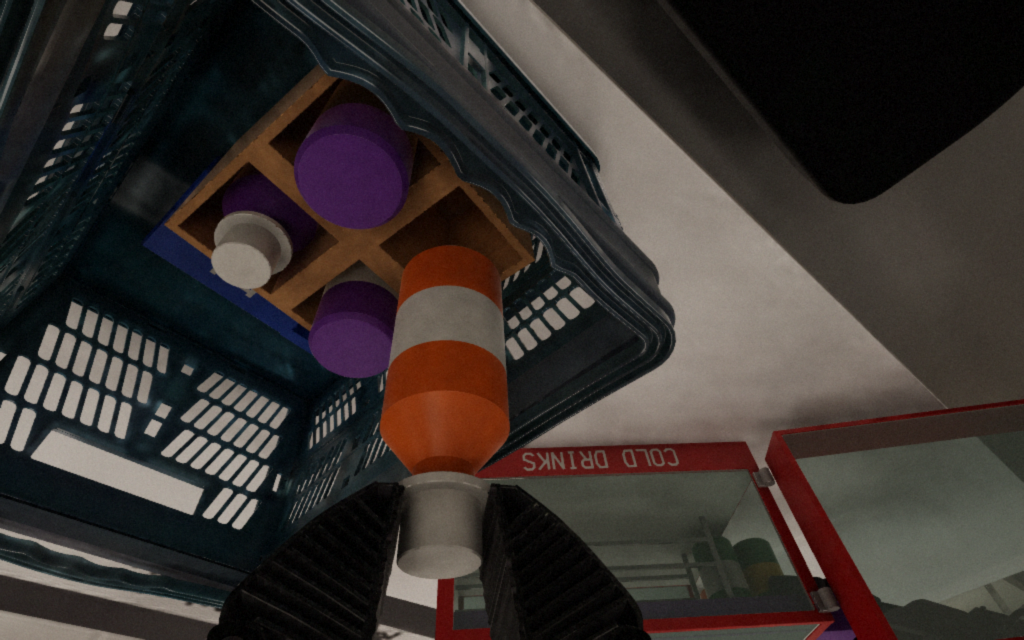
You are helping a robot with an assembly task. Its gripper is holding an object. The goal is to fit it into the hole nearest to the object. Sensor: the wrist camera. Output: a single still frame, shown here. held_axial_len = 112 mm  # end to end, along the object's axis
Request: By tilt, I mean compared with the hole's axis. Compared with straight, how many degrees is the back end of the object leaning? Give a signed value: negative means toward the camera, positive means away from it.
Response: +5.3°
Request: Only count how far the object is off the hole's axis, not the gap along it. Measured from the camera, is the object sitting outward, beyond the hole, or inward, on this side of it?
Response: Inward
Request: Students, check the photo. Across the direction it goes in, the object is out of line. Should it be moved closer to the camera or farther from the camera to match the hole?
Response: Farther
